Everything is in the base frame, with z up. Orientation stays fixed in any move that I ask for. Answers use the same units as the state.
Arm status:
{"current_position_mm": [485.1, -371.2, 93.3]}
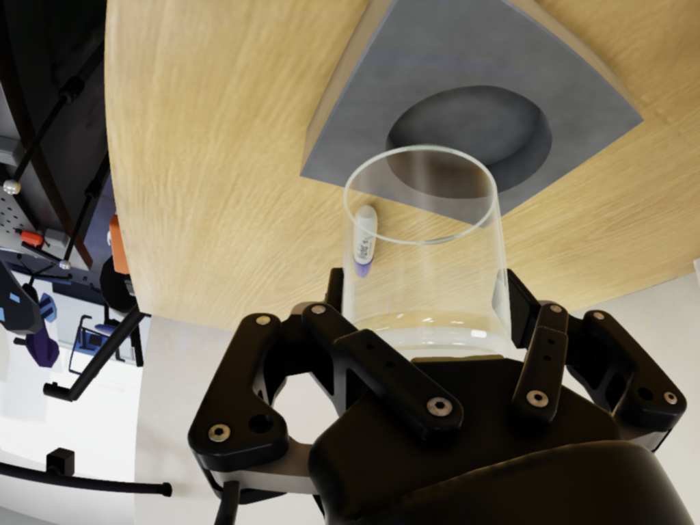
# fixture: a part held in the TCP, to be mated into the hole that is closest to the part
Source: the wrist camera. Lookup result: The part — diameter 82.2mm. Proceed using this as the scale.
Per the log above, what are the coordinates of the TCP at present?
[485.1, -371.2, 93.3]
